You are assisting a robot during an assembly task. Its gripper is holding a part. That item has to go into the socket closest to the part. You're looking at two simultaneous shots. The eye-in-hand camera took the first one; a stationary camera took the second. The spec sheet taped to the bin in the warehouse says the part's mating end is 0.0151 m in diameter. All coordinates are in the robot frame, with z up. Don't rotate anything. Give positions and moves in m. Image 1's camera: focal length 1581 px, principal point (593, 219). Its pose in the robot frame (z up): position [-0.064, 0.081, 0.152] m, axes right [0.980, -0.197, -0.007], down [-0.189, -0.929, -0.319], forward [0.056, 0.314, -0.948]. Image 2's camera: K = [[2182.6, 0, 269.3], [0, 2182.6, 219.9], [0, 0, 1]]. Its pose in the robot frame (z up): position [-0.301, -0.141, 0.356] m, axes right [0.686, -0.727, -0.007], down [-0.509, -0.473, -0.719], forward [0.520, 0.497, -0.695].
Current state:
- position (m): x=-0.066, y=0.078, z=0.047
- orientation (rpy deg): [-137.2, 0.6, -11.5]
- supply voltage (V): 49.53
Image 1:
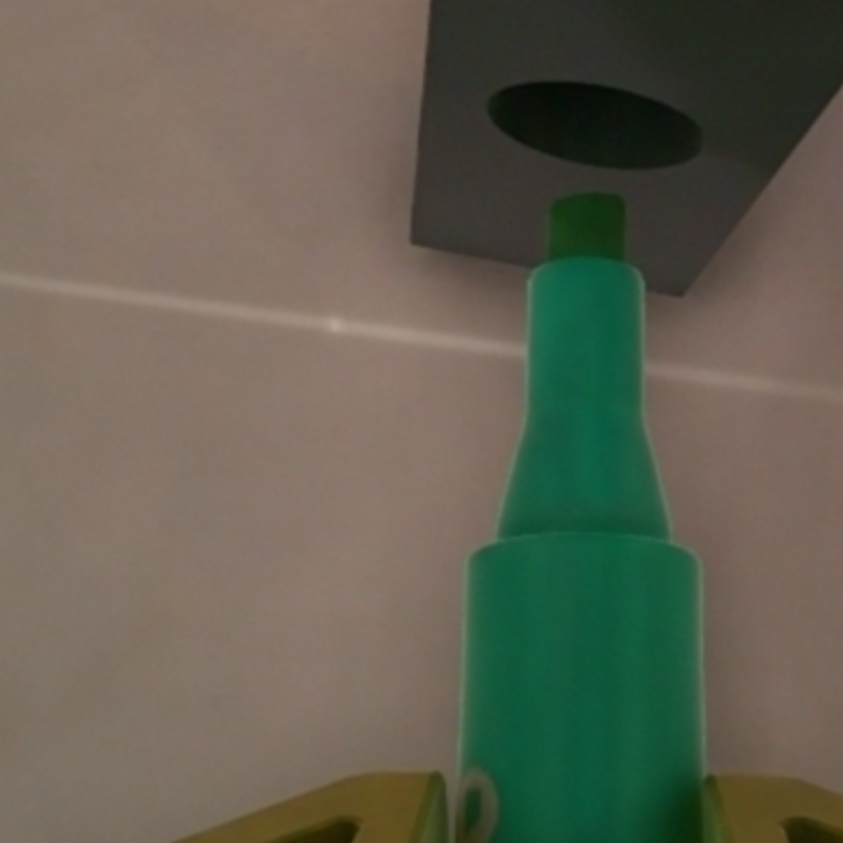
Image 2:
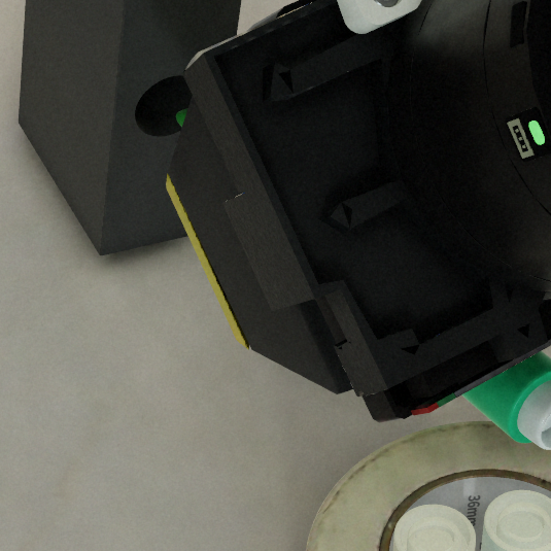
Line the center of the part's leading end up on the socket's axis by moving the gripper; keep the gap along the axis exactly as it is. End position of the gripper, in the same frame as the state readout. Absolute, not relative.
x=-0.066, y=0.078, z=0.044
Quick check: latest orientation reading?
[-137.2, 0.6, -11.5]
